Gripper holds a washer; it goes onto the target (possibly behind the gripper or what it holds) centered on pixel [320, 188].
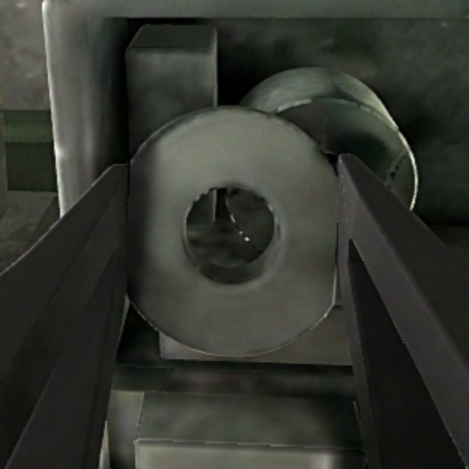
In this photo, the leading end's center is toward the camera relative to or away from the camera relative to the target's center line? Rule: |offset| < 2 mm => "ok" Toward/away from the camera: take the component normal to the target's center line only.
ok

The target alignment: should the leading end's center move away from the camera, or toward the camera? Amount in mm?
0.1 mm toward
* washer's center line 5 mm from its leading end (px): (229, 230)

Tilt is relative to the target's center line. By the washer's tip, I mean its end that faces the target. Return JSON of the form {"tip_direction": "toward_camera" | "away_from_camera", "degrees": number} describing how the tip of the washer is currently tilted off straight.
{"tip_direction": "away_from_camera", "degrees": 15}

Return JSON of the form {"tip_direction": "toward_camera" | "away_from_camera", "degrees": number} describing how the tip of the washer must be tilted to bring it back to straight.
{"tip_direction": "toward_camera", "degrees": 15}
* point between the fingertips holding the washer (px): (231, 183)
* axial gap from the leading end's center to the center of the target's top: 9.2 mm
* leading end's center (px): (230, 222)
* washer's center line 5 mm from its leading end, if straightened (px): (229, 237)
